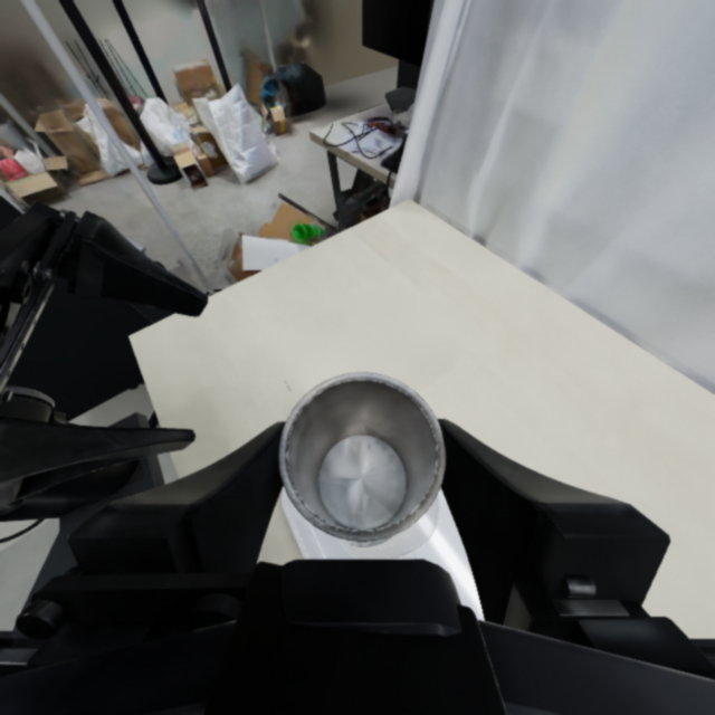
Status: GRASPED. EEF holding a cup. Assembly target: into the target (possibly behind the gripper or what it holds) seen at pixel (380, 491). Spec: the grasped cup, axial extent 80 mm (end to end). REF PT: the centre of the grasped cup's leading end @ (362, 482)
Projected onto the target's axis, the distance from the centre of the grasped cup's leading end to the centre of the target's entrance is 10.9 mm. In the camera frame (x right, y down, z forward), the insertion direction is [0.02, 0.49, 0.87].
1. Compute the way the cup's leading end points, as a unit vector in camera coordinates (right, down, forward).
[0.02, 0.62, 0.79]
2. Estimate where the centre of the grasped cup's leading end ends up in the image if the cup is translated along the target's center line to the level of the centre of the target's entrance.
(362, 483)
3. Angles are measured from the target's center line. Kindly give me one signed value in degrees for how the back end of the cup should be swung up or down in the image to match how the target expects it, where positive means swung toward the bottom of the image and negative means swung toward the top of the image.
+8.9°
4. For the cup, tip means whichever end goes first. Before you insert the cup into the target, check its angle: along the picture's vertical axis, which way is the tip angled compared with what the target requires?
Down
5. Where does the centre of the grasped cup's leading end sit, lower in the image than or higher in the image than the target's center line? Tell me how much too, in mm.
higher, 5.2 mm
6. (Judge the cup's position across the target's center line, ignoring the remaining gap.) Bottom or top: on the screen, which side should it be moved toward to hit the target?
bottom
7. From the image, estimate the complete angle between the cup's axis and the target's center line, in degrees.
8.9 deg
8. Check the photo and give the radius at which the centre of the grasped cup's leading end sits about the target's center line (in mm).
13.6 mm
